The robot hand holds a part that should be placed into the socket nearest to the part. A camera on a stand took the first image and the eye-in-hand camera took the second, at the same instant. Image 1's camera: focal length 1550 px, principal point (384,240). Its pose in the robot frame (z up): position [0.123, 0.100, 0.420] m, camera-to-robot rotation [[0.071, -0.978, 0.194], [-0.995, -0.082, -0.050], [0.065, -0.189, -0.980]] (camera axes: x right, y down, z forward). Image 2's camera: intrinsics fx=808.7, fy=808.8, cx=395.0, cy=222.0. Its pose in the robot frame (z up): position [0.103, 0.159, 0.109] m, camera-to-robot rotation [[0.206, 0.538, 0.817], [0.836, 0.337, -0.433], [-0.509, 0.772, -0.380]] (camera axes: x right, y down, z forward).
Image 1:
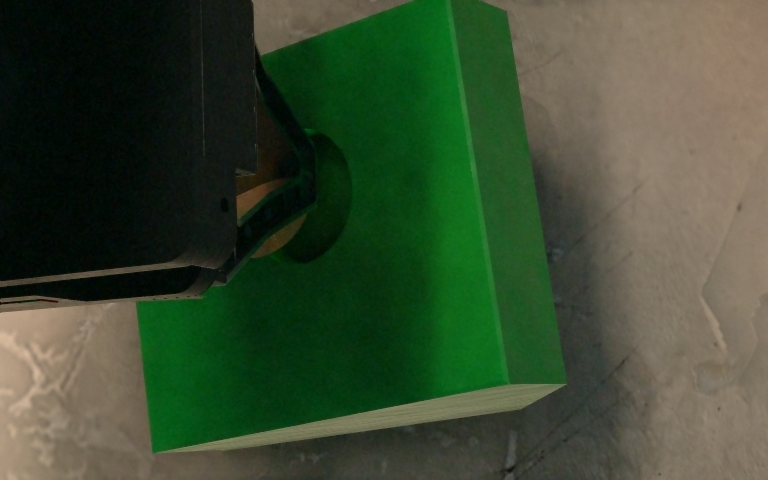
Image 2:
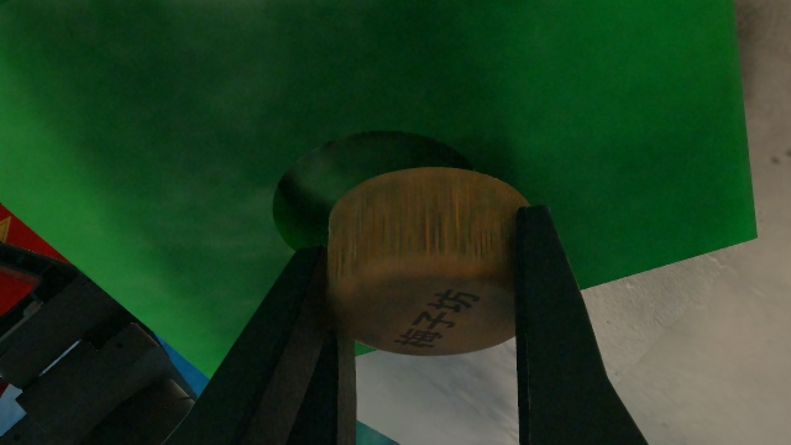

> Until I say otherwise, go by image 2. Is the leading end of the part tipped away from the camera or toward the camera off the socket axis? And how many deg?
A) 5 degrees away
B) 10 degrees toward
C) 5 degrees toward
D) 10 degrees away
B

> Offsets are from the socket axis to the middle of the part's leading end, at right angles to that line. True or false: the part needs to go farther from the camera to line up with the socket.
True

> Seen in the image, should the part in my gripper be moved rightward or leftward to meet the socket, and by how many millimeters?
Leftward, 7.5 mm

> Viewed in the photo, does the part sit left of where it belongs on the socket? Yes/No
No

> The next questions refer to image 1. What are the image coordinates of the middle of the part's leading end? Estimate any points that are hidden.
(257,196)

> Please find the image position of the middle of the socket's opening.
(296,196)

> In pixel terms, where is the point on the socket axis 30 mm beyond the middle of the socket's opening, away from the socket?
(214,182)

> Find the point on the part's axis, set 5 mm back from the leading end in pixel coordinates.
(246,190)

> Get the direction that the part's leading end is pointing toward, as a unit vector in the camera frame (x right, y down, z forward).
[0.45, 0.23, 0.86]

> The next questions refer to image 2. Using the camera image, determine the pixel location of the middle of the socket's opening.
(378,209)

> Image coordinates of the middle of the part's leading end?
(430,225)

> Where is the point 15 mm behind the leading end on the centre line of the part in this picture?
(432,317)

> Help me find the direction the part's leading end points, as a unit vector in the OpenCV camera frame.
[0.00, -0.85, 0.52]

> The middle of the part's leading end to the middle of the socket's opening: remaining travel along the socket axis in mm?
5.2 mm

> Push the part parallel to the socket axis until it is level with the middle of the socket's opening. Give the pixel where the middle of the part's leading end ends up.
(427,199)

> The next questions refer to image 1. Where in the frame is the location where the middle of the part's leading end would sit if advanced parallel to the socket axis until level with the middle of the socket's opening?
(271,198)

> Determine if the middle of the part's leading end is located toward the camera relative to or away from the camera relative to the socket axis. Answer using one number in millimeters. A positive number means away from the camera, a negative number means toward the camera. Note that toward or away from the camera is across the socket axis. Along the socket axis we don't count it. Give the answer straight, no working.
7.4

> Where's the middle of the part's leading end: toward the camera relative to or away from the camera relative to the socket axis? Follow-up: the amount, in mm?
away, 7.4 mm
